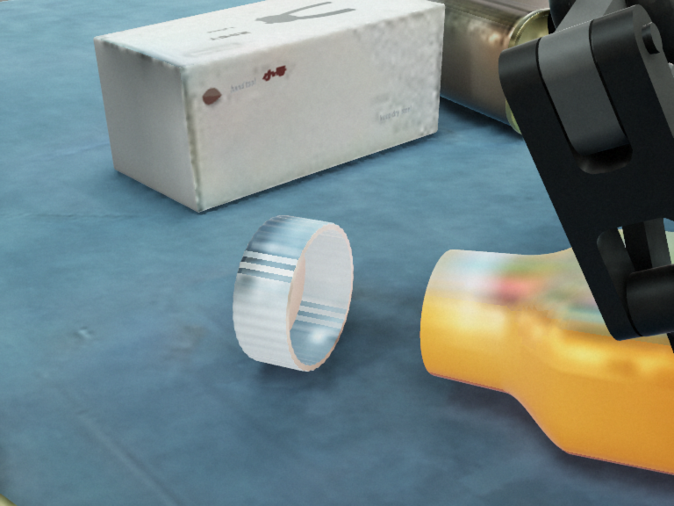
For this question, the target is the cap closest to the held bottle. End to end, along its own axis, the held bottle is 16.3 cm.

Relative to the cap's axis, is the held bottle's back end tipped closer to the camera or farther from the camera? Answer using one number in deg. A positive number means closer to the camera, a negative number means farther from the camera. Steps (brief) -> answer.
If it were straight, the held bottle would be seen about 71° from end-on
It's seen about 70° from end-on
Its back end leans 71 - 70 = 1° closer to the camera, so its leading end points farther from the camera
=> 1
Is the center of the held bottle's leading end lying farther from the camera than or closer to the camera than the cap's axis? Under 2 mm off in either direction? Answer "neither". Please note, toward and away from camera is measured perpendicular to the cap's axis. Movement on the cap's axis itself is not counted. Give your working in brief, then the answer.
Leading end at (444, 312), cap at (321, 297)
Gap along the axis ≈ 34.0 mm
Pushed straight in, it lands at (327, 290)
Its miss has a component of 4.5 px farther from the camera
Scale that way ≈ 1.54 px/mm
Offset = 4.5 / 1.54 = 2.9 mm
=> farther
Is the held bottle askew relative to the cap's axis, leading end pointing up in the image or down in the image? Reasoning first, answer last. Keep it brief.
Leading end at (444, 312)
50 mm back along its center line: (638, 342)
If it were straight, that would be at (638, 349)
The difference has a component of 6.6 px up in the image
At about 4.16 px/mm, that's 6.6 / 4.16 = 1.6 mm
Its back end leans asin(1.6 / 50) = 2° that way, so its leading end points down in the image
=> down
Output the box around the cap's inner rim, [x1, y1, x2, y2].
[289, 228, 350, 364]
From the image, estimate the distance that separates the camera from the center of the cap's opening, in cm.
31.5 cm
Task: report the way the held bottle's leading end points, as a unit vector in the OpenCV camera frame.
[-0.89, -0.12, 0.43]
